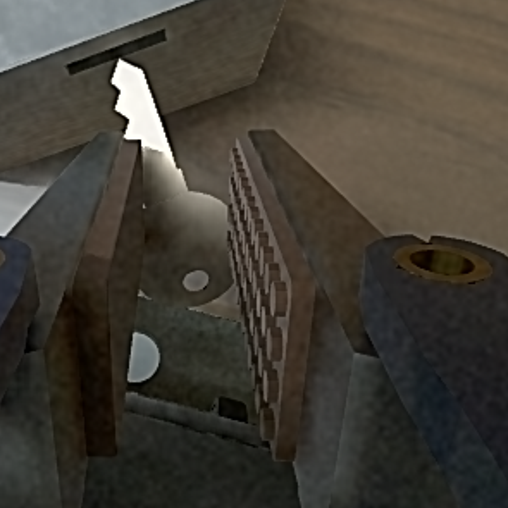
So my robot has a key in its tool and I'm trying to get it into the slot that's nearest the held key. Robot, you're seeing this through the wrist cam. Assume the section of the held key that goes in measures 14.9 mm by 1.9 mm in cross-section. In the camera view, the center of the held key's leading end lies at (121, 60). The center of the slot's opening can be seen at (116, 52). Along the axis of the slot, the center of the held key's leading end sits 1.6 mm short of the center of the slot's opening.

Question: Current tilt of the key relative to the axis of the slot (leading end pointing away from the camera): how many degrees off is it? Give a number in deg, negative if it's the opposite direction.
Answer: -7.6
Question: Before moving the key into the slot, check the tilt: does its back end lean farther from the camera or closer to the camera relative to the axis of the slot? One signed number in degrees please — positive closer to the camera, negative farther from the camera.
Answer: -7.6
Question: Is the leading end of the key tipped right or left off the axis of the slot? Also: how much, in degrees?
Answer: 0.1 degrees left
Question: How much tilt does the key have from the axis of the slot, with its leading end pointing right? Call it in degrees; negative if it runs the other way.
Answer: -0.1
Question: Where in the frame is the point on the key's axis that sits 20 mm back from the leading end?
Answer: (158, 170)
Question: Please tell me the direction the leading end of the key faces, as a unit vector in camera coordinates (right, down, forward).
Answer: [-0.32, -0.94, -0.13]
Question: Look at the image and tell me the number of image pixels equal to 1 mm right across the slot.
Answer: 5.8
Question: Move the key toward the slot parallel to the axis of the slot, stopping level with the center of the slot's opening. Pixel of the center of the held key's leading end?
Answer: (118, 52)
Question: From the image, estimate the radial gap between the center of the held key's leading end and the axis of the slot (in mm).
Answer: 0
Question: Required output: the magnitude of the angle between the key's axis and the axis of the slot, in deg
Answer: 7.6
